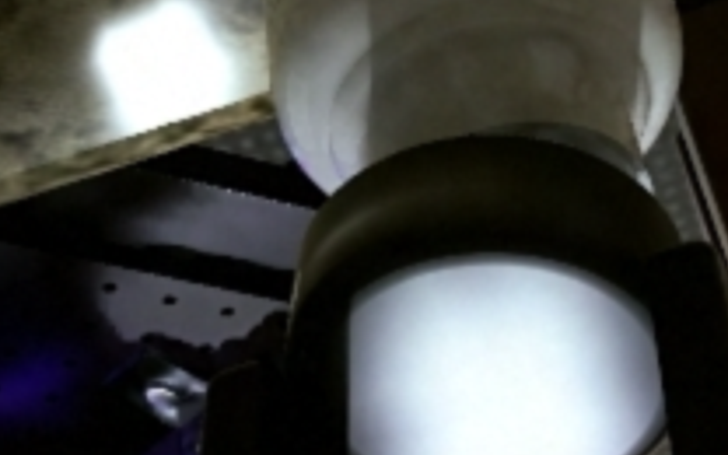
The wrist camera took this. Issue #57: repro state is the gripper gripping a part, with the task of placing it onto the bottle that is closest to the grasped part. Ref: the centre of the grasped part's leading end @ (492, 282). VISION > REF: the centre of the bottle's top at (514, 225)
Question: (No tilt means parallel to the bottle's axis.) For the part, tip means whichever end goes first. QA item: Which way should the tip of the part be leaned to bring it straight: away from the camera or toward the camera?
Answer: The tip should be leaned 7° toward the camera.
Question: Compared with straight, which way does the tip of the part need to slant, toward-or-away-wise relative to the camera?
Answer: Toward the camera
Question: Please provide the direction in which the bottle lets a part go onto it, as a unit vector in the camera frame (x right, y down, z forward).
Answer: [-0.17, -0.66, 0.73]
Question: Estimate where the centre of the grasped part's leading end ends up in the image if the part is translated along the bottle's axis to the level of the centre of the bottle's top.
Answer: (476, 204)
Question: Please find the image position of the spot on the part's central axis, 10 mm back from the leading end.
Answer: (492, 354)
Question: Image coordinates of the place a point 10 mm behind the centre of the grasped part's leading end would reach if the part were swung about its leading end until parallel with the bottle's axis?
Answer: (508, 359)
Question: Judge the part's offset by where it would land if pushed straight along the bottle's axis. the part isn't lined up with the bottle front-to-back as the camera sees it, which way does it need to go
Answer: back, away from the camera
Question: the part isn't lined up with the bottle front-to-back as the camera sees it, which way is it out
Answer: forward, toward the camera
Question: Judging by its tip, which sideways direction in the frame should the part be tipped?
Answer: Left
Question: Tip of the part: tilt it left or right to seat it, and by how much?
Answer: Left by 8°
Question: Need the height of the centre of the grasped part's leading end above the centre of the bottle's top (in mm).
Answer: 11.1 mm
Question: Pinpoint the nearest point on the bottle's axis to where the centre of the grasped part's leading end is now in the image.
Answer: (532, 302)
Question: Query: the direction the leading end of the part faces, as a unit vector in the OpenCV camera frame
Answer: [-0.01, -0.60, 0.80]
